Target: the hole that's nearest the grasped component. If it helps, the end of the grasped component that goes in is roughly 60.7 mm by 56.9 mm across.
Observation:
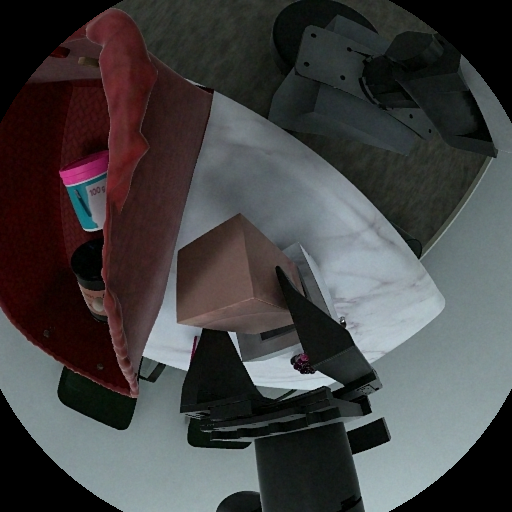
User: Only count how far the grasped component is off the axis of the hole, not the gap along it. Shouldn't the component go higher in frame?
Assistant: No
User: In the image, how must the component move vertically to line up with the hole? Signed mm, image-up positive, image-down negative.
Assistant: -2.9 mm
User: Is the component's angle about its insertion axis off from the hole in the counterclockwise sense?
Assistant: No.
